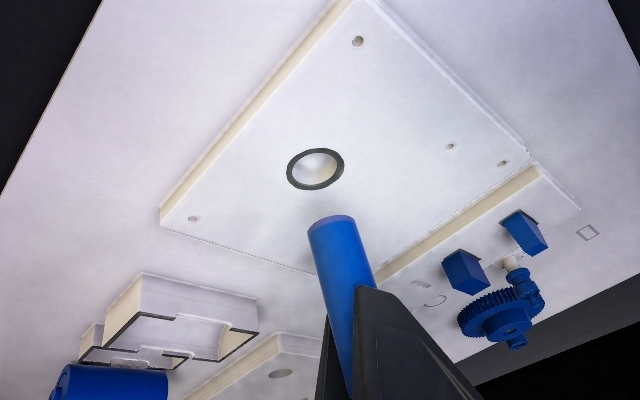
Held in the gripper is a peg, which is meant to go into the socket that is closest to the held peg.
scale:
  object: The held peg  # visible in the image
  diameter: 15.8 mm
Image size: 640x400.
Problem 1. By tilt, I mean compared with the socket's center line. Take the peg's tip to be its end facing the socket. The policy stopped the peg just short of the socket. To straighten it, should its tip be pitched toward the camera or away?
Its tip should be pitched away from the camera.

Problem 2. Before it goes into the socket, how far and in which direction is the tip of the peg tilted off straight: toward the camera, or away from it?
9° toward the camera

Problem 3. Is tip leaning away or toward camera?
toward

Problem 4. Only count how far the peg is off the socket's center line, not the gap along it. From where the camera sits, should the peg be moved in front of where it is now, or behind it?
behind
